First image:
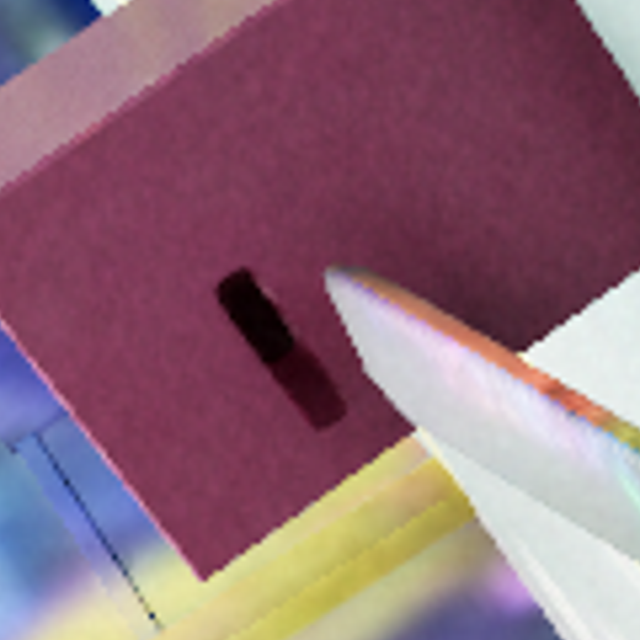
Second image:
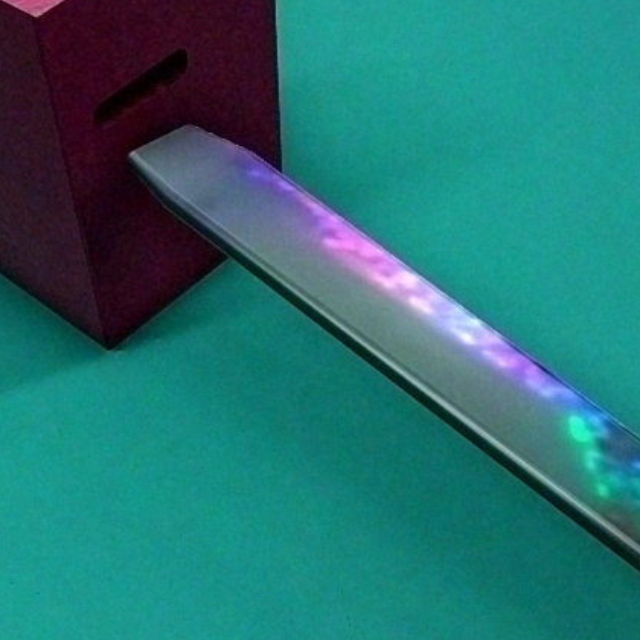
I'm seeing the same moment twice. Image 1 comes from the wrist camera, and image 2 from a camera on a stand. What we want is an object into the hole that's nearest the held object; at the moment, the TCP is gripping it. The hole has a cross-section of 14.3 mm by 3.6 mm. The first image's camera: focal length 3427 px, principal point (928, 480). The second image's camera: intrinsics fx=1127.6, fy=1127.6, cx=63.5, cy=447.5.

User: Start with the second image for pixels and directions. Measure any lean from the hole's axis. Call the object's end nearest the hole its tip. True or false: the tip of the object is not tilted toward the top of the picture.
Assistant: False
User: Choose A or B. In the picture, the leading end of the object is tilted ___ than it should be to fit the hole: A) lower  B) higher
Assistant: B
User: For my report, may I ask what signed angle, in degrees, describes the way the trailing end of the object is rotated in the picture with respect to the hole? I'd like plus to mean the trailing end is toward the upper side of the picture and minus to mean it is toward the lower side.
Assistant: -7°
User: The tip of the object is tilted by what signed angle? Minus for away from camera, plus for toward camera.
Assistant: +3°
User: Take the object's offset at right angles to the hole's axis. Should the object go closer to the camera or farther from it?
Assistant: Closer
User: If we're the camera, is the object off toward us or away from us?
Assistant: away from us
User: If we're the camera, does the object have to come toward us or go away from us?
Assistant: toward us
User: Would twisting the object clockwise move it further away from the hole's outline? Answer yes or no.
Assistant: Yes
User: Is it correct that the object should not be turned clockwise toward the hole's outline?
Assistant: Yes
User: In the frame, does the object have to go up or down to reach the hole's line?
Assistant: It has to go up in the frame.
